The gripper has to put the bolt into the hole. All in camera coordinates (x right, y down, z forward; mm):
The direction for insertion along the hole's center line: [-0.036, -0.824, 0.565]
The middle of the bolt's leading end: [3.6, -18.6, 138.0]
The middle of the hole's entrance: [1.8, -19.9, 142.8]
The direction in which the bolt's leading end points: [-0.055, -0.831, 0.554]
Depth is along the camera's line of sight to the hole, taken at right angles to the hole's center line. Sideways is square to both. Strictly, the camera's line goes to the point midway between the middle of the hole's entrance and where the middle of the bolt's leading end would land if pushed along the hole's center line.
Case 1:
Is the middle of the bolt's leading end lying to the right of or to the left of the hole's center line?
Right
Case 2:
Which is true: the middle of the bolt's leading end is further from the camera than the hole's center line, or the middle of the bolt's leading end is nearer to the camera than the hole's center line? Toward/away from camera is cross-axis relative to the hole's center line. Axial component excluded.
Nearer
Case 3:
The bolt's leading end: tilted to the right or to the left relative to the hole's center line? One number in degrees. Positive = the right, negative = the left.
-1
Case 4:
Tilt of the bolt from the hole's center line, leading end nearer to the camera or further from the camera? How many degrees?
1° nearer
